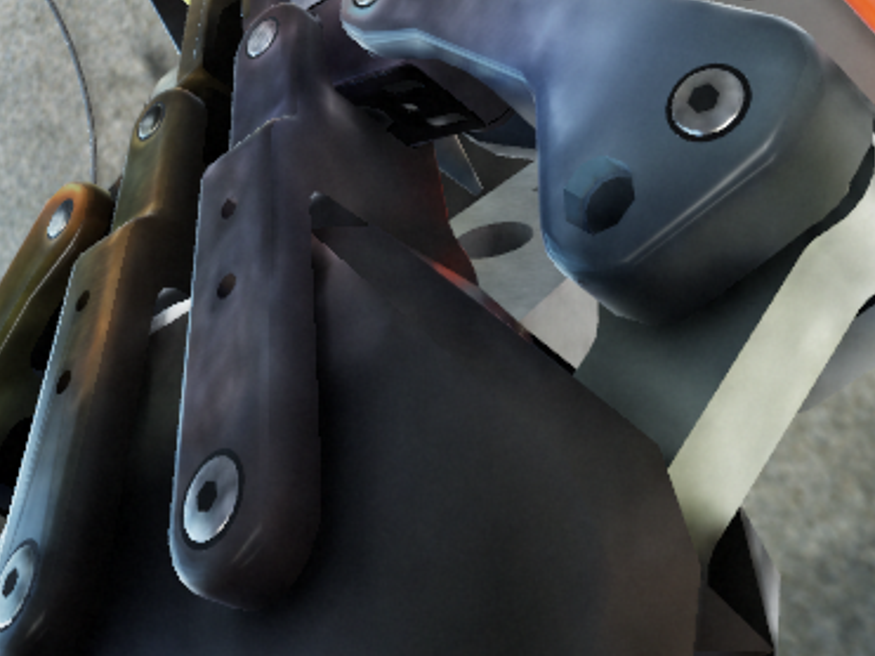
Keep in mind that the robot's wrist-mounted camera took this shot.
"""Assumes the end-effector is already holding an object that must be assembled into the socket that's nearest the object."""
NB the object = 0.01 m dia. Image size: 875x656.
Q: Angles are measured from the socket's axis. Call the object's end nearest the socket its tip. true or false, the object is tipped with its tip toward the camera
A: false
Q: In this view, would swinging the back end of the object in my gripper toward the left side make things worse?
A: Yes
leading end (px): [478, 191]
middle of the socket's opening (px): [491, 239]
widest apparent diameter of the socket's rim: 85 px
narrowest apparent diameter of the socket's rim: 33 px
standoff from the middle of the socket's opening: 9.2 mm
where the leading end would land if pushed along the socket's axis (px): [491, 239]
